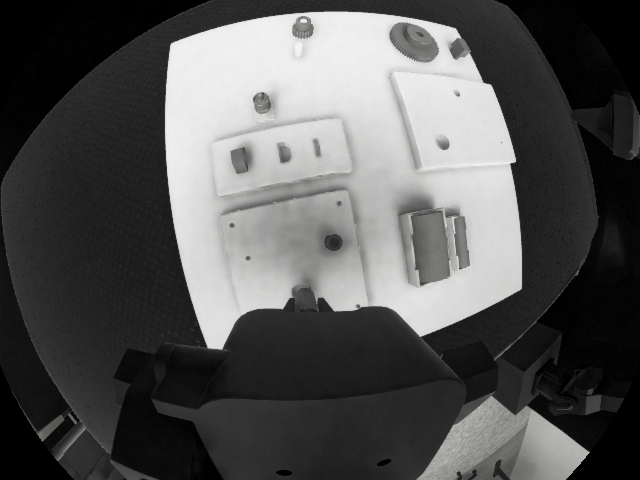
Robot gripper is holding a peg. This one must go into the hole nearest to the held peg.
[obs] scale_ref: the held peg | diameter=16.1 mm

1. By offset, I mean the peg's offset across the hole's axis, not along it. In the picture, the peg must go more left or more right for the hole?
More left
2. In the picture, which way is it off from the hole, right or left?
right
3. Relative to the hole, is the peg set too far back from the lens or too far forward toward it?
Too far back from the lens, 3.0 mm.
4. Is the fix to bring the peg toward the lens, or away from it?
Toward the lens, 3.0 mm.
